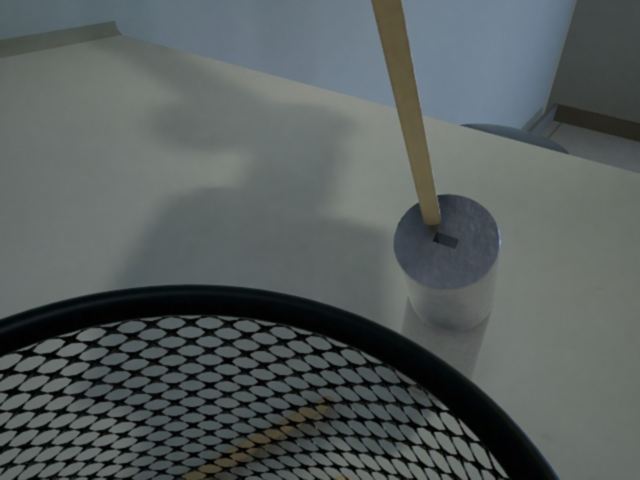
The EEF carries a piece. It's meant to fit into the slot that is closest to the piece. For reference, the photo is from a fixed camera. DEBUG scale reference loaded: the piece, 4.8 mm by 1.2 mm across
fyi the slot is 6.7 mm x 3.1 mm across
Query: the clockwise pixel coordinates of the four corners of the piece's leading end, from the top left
(424, 222), (441, 220), (441, 224), (424, 225)
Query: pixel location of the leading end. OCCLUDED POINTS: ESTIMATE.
(432, 223)
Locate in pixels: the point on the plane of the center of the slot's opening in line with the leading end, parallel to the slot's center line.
(433, 224)
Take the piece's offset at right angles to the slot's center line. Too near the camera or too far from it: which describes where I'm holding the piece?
Too far from it.
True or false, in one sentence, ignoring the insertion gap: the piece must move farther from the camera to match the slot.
False, it must not move farther from the camera.
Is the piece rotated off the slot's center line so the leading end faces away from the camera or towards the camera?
Towards
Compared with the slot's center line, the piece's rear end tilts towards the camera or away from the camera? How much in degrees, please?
Away, 2°
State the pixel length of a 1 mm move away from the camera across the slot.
3.3
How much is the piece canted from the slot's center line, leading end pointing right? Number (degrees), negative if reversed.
1
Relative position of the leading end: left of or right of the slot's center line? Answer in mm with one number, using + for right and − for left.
-2.8
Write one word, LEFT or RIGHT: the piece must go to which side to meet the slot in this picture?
RIGHT
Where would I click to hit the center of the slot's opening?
(445, 240)
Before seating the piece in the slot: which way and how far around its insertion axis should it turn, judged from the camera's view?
clockwise 25°
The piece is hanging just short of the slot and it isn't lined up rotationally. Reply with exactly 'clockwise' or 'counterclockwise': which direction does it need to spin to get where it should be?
clockwise
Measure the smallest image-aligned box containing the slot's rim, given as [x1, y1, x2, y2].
[432, 231, 459, 249]
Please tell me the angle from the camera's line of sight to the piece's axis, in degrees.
27°
